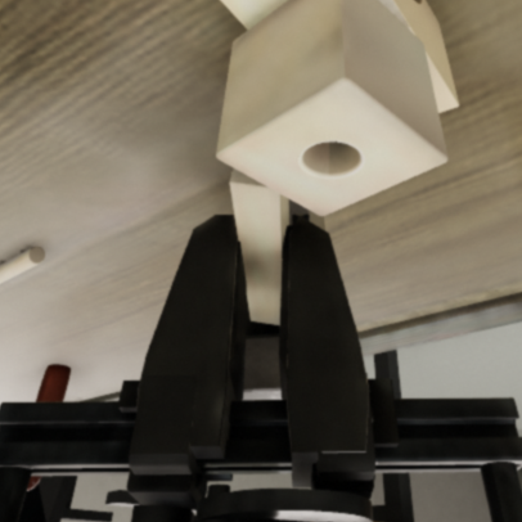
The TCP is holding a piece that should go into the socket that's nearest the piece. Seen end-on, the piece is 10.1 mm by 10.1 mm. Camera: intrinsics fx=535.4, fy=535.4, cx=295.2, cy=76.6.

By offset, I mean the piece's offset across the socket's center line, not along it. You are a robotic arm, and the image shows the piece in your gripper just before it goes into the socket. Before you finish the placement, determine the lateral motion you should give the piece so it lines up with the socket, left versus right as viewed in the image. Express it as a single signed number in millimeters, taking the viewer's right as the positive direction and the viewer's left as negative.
-3 mm
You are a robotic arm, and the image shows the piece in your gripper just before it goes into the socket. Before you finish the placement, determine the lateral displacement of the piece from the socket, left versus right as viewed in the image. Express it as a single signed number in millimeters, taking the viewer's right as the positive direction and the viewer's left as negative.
+3 mm
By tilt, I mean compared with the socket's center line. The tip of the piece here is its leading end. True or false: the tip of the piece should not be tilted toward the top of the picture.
False
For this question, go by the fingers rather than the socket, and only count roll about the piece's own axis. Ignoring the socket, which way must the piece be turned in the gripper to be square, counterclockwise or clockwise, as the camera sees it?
It must be turned counterclockwise in the gripper.
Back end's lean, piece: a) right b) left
a
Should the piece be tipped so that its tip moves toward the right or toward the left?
Its tip should move toward the right.
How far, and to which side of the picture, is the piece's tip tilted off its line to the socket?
13° to the left
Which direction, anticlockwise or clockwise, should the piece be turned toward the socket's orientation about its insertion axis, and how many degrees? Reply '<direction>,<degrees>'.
anticlockwise,7
